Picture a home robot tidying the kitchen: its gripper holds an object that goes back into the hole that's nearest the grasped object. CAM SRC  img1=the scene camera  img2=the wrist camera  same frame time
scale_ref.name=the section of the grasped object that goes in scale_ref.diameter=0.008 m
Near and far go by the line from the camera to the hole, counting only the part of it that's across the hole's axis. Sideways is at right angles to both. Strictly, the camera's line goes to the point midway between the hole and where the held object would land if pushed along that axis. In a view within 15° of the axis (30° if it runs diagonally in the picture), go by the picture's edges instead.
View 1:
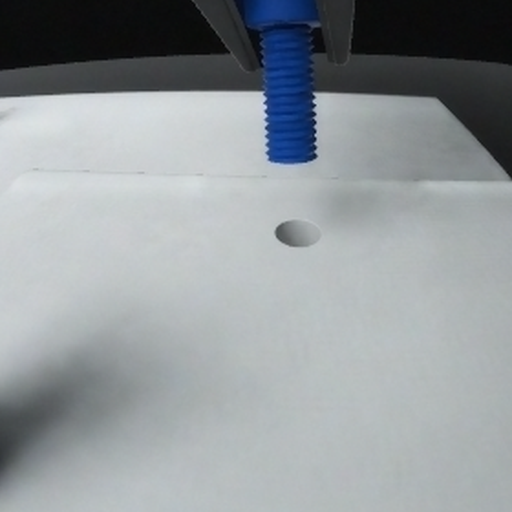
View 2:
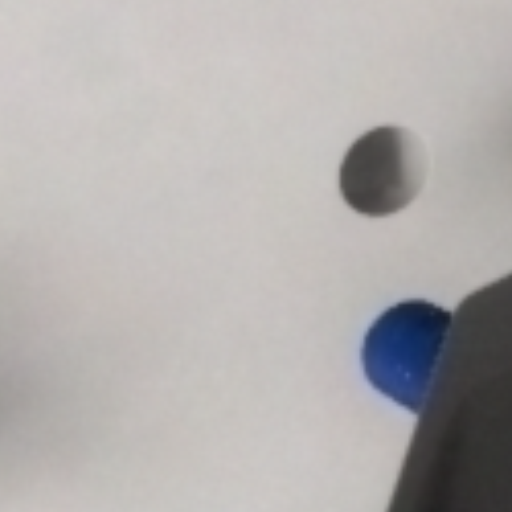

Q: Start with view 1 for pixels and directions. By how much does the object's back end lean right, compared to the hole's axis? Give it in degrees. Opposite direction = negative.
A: -3.7
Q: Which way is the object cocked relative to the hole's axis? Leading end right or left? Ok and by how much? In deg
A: Right, 3.7°
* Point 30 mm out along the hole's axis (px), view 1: [305, 83]
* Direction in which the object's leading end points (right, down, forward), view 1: [0.06, 0.97, 0.22]
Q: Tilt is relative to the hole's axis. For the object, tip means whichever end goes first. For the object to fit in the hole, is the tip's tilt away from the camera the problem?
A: No
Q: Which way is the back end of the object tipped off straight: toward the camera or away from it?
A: The back end is tipped away from the camera.
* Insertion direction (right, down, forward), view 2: [-0.46, -0.47, 0.75]
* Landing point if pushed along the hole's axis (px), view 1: [286, 259]
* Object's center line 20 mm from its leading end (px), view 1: [285, 27]
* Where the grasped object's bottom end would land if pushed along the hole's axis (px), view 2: [317, 235]
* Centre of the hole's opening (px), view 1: [298, 232]
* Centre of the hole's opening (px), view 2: [386, 171]
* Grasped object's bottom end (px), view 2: [404, 347]
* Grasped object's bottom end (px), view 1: [291, 158]
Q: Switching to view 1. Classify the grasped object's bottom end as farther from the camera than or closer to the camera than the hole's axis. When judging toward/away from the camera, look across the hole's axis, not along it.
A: Closer
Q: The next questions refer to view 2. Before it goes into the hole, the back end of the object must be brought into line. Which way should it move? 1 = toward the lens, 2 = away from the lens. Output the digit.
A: 2
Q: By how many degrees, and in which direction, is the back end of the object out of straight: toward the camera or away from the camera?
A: 7.2°, toward the camera
